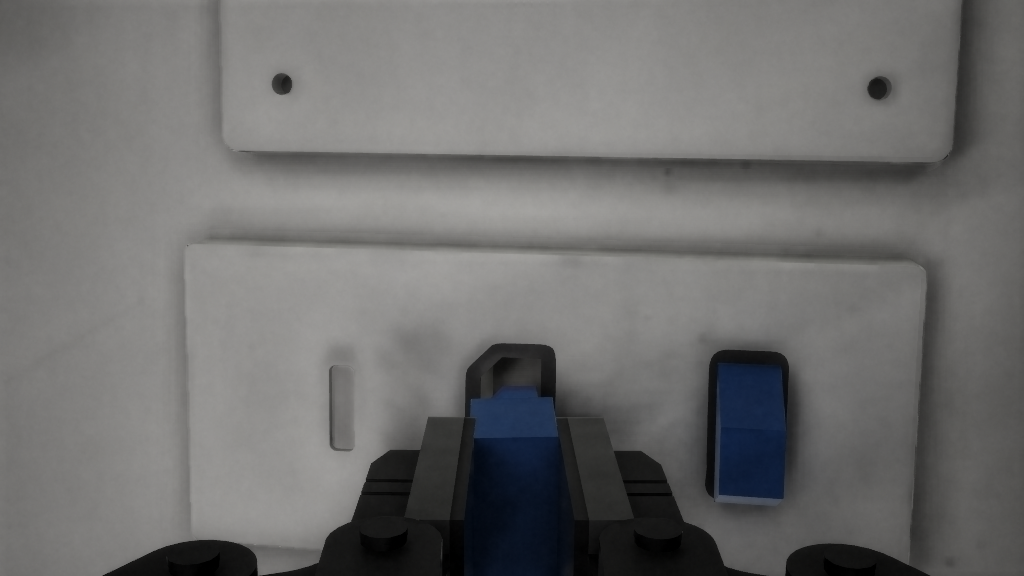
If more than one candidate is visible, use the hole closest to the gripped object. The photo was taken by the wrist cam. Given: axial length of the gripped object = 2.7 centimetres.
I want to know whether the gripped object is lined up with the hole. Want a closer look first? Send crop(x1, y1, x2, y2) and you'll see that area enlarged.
crop(320, 266, 630, 576)
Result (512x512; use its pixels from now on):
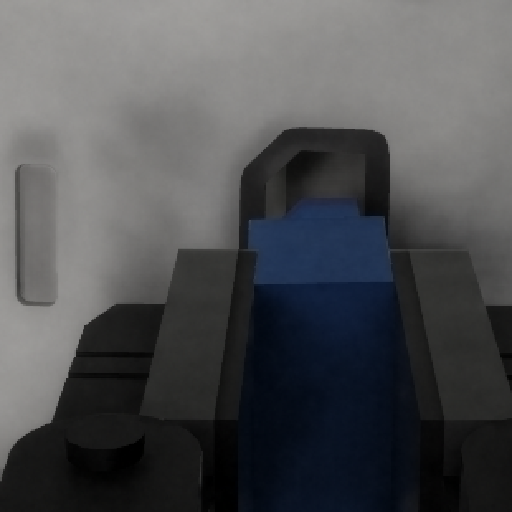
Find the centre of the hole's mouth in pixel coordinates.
(313, 246)
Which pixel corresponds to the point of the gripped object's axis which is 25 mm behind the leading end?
(321, 393)
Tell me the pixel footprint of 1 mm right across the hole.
10.3
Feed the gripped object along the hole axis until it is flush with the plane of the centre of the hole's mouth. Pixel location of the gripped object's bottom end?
(319, 283)
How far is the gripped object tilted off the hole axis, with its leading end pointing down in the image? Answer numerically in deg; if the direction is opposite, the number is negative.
-5
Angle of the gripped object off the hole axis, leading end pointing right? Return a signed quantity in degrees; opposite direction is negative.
-10
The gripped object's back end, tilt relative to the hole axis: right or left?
Right
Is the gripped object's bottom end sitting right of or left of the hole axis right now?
Right
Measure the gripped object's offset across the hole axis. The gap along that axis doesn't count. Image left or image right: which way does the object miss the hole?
Image right
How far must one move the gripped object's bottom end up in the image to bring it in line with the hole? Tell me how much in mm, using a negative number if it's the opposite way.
3.6
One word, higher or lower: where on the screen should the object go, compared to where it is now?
higher
